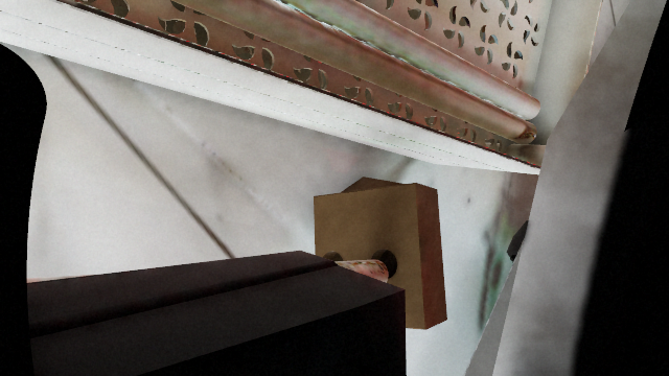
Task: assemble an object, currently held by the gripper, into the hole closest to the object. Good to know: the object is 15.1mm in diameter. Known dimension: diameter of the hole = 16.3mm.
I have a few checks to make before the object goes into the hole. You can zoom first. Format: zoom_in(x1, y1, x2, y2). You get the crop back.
zoom_in(340, 210, 450, 320)
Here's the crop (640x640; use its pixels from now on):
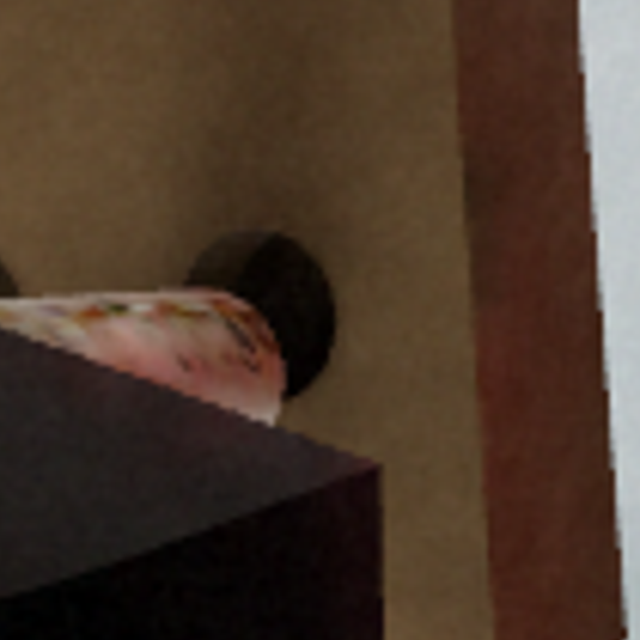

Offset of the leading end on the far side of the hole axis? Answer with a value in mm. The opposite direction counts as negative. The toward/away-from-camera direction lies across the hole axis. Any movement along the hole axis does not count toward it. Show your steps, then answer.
Leading end at (209, 374), hole at (256, 316)
Gap along the axis ≈ 7.5 mm
Pushed straight in, it lands at (247, 369)
Its miss has a component of 14.8 px to the far side
Scale that way ≈ 9.57 px/mm
Offset = 14.8 / 9.57 = 1.5 mm
Final answer: 1.5
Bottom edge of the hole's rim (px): (267, 405)
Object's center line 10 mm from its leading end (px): (157, 380)
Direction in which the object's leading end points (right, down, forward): [0.54, 0.12, 0.83]
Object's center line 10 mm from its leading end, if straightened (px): (155, 381)
